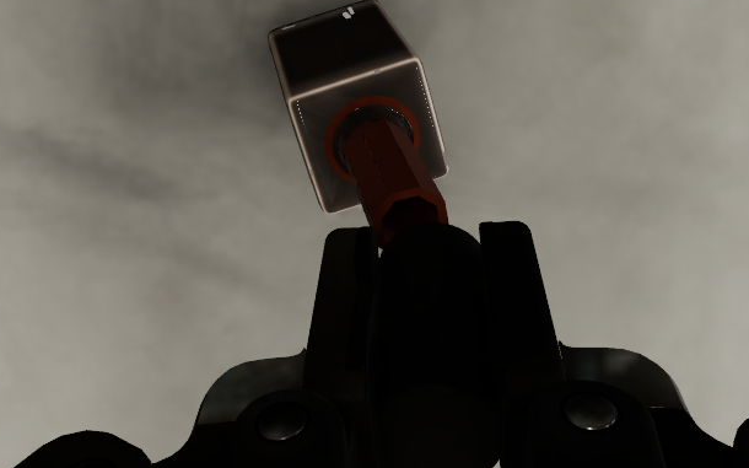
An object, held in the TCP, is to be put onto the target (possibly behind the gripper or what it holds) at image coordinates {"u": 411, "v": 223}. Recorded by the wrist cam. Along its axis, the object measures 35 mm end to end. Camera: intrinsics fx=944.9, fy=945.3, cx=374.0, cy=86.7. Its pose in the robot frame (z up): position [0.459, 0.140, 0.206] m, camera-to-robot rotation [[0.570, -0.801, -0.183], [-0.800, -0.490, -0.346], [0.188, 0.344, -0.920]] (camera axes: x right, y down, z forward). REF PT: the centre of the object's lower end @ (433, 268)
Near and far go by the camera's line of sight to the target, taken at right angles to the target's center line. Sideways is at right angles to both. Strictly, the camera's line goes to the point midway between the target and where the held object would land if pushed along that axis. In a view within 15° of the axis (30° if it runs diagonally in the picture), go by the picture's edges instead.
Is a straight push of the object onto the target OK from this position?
No. Tilt the object's rear end 14.2 deg to the right, pivoting on its leading end. Shift the object 5 mm toward the viewer. Then slide it straight on.
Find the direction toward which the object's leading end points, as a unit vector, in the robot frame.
[0.19, -0.15, -0.97]
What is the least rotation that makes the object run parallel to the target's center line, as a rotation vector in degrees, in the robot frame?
[9, 11, 0]
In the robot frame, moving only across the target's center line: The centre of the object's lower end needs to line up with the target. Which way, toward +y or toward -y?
+y
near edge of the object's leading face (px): (413, 224)
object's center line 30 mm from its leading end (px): (434, 410)
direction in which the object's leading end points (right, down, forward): [0.05, -0.41, 0.91]
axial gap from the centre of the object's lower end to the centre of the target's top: 7 mm
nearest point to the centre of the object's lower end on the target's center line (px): (421, 244)
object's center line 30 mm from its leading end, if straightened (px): (493, 395)
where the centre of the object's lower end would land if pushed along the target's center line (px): (423, 246)
